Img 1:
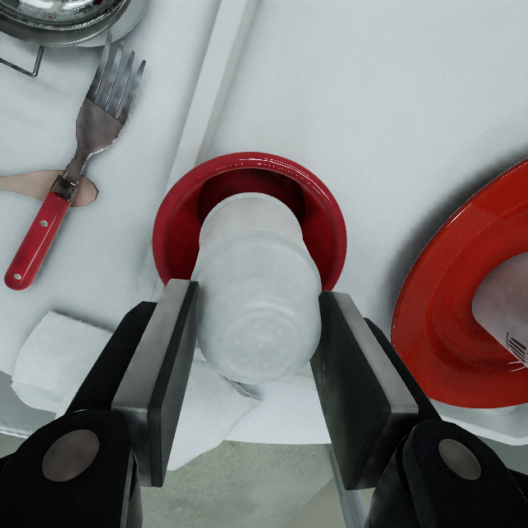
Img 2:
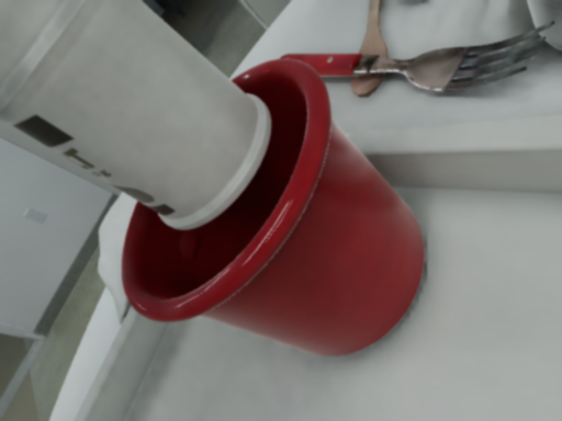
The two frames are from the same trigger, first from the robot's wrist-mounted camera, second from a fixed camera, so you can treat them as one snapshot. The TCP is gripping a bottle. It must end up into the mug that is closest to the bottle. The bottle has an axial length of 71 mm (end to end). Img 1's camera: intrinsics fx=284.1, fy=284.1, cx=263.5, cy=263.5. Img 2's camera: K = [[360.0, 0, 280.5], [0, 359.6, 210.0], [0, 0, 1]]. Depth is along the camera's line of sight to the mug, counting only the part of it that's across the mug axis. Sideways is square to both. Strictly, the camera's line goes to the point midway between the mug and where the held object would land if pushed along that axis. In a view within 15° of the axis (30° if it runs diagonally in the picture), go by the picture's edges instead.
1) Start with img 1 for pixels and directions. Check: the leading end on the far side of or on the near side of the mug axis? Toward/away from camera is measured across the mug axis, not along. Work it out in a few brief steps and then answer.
Img 1: leading end at (251, 243), mug at (250, 255)
Img 2: leading end at (212, 161), mug at (205, 172)
Let g be the gap along the axis, d the offset away from img 1's camera, and s the offset to the right in img 1
s ≈ 0.7 mm
In img 1 it looks -5.4 mm out along the axis: 0.42 g + 0.91 d - 0.01 s = -5.4
In img 2 it looks 0.1 mm out along the axis: 0.91 g + 0.32 d - 0.27 s = 0.1
Solving: g = 2.9 mm, d = -7.2 mm
Answer: near side
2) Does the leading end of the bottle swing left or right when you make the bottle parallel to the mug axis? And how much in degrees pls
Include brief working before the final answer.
Leading end at (251, 243)
50 mm back along its center line: (256, 299)
If it were straight, that would be at (254, 309)
The difference has a component of 2.7 px right
At about 3.46 px/mm, that's 2.7 / 3.46 = 0.8 mm
Its back end leans asin(0.8 / 50) = 1° that way, so its leading end points left
Answer: right, 1°
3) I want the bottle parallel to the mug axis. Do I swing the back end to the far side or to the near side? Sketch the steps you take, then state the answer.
Leading end at (251, 243)
50 mm back along its center line: (256, 299)
If it were straight, that would be at (254, 309)
The difference has a component of 9.6 px to the near side
At about 2.87 px/mm, that's 9.6 / 2.87 = 3.3 mm
Its back end leans asin(3.3 / 50) = 4° that way, so its leading end points to the far side
Answer: far side
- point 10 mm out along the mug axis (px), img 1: (250, 265)
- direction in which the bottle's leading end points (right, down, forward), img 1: [-0.07, -0.39, 0.92]
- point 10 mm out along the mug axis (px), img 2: (179, 156)
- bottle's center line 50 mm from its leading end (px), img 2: (36, 32)
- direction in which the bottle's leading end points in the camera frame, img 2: [0.61, 0.45, 0.66]
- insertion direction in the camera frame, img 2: [0.66, 0.44, 0.61]
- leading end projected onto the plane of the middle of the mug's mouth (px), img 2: (220, 166)
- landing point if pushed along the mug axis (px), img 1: (251, 241)
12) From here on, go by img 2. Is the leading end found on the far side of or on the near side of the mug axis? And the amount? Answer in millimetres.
near side, 6.1 mm
